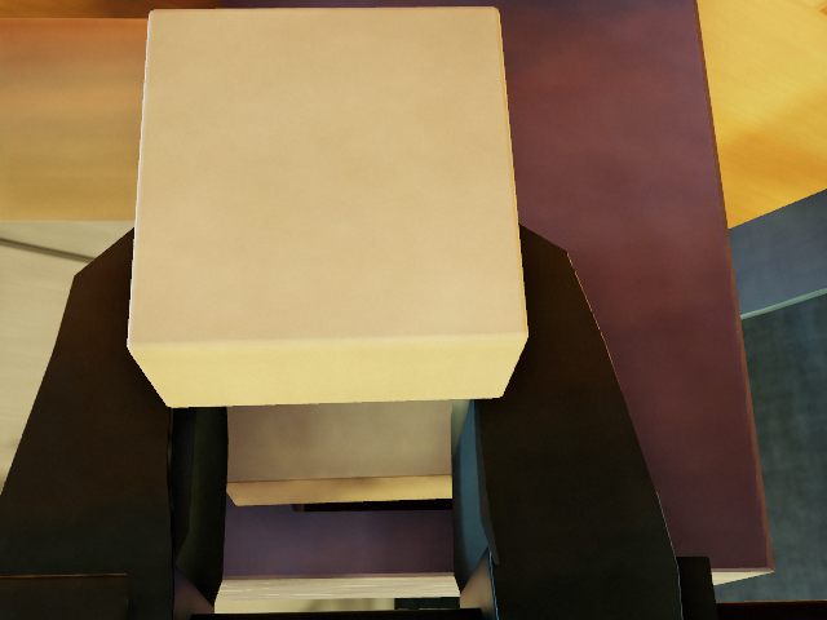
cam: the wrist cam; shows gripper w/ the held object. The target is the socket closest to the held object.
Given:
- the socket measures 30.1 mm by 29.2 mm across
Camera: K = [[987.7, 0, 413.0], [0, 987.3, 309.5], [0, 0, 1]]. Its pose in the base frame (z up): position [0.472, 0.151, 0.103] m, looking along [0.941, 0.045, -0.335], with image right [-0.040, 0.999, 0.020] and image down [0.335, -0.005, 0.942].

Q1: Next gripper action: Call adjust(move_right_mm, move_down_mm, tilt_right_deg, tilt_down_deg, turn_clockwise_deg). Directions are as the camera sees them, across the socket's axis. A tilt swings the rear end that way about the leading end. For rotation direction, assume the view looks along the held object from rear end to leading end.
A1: adjust(7.6, -0.2, 0, 2, 1)
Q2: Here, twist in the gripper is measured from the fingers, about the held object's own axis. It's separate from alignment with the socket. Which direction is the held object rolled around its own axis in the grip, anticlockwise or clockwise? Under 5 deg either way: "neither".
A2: neither
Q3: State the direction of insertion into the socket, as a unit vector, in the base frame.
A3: [1.00, 0.00, 0.00]
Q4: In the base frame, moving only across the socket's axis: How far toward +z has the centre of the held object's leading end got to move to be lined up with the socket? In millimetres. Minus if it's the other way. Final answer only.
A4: 0
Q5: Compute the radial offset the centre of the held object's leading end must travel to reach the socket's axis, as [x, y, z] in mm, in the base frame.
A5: [0.0, 7.6, -0.1]
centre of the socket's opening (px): [401, 399]
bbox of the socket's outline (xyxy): [292, 296, 512, 511]
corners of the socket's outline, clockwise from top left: [296, 297], [501, 296], [512, 509], [292, 511]
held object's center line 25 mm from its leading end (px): [340, 328]
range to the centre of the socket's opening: 13.6 cm
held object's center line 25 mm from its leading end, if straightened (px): [339, 334]
